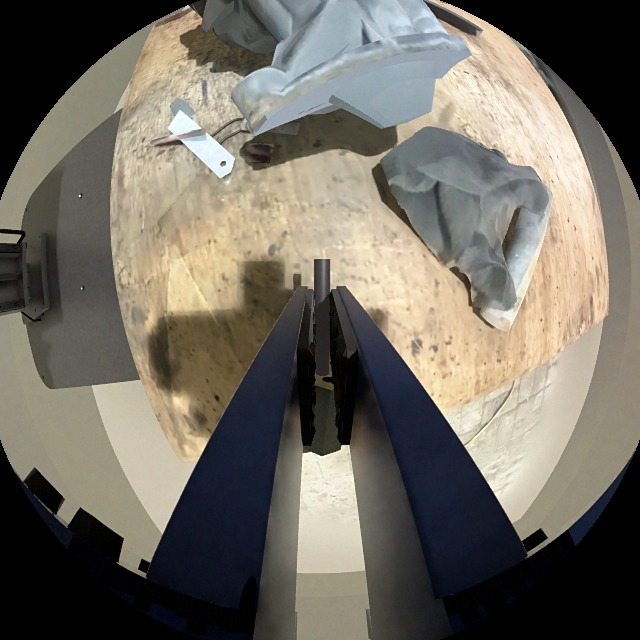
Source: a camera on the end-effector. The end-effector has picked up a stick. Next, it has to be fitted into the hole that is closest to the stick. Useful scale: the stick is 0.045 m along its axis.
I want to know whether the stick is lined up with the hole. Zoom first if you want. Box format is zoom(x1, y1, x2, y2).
zoom(260, 310, 370, 420)
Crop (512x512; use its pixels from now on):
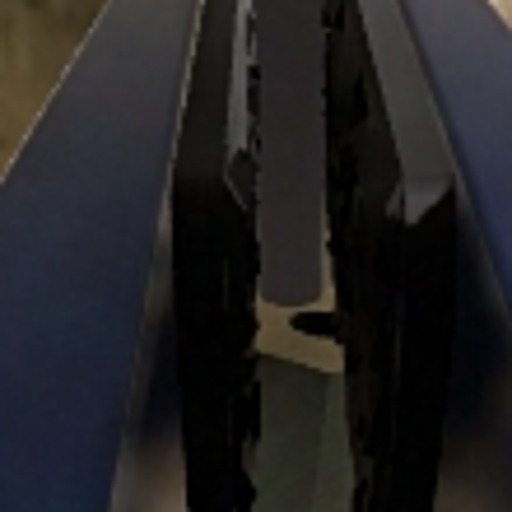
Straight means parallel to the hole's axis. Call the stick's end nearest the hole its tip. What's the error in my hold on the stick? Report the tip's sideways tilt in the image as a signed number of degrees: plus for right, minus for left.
6°
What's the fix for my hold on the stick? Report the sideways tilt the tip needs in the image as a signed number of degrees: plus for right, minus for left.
-6°
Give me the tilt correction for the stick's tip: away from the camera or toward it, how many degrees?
Toward the camera, 8°
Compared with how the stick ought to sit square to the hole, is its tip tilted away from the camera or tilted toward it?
Away from the camera
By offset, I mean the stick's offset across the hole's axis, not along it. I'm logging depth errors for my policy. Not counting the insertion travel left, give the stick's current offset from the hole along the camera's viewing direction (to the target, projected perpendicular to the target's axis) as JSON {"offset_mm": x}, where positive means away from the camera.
{"offset_mm": -4.5}
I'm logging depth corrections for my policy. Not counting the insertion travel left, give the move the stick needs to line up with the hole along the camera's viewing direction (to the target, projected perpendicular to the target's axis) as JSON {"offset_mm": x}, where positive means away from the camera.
{"offset_mm": 4.5}
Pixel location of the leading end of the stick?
(290, 291)
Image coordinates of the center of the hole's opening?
(322, 324)
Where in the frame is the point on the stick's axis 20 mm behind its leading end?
(290, 74)
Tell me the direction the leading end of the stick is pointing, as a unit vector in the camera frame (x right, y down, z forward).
[0.01, 0.96, 0.28]
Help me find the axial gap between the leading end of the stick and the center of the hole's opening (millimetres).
4.7 mm
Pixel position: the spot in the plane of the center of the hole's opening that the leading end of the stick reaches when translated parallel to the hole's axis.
(285, 339)
